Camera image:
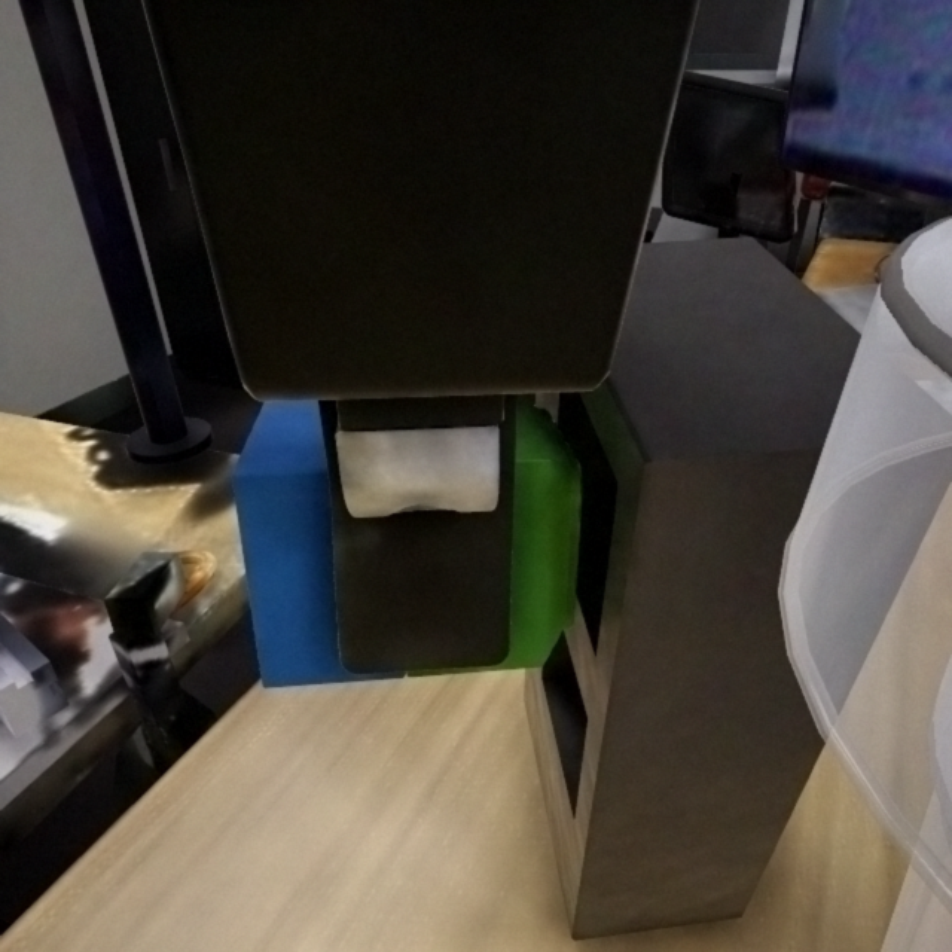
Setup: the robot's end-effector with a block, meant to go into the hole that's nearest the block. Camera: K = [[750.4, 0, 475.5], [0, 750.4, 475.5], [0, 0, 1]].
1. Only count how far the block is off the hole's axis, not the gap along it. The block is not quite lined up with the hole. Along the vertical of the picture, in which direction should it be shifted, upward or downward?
Upward

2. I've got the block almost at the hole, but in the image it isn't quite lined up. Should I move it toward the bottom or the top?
top

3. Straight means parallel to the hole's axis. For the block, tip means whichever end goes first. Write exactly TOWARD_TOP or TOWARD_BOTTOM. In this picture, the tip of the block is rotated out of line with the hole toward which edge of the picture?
TOWARD_BOTTOM

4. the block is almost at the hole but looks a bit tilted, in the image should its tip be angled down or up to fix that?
its tip should be angled up.

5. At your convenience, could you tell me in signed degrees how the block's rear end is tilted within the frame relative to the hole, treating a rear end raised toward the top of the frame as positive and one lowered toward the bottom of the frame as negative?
+2°
